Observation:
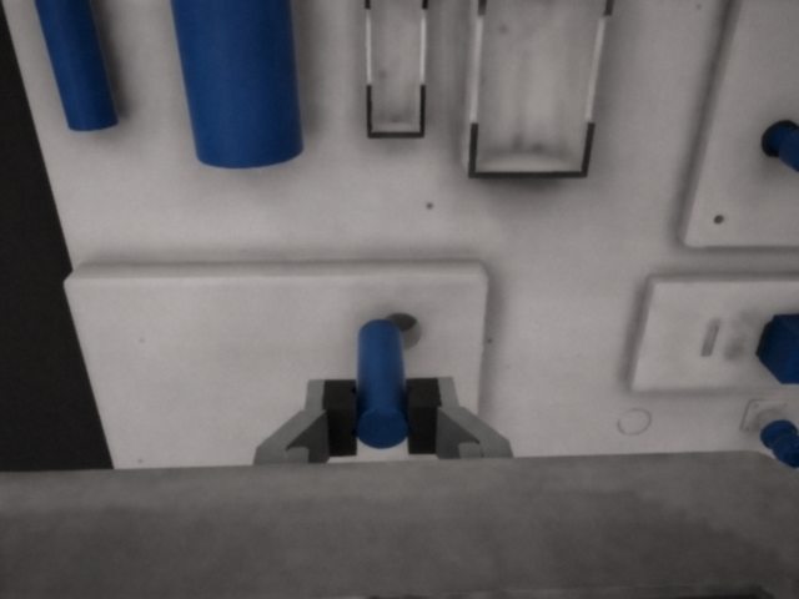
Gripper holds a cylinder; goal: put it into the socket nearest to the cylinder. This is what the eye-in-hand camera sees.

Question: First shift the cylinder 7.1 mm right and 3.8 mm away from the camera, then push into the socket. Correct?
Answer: Yes. It's already straight, so go ahead.

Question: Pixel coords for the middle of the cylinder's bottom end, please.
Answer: (379, 337)

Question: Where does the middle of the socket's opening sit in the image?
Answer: (399, 332)

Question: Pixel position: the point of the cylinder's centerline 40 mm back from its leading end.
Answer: (382, 409)

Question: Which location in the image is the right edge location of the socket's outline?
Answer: (421, 331)

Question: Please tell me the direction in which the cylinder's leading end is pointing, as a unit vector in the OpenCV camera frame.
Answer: [-0.05, -0.50, 0.86]

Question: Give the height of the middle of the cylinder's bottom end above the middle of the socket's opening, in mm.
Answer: 8.6 mm

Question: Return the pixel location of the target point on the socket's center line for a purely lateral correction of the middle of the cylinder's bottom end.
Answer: (399, 345)

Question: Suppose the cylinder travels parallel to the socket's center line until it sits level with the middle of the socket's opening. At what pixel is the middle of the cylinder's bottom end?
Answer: (379, 324)
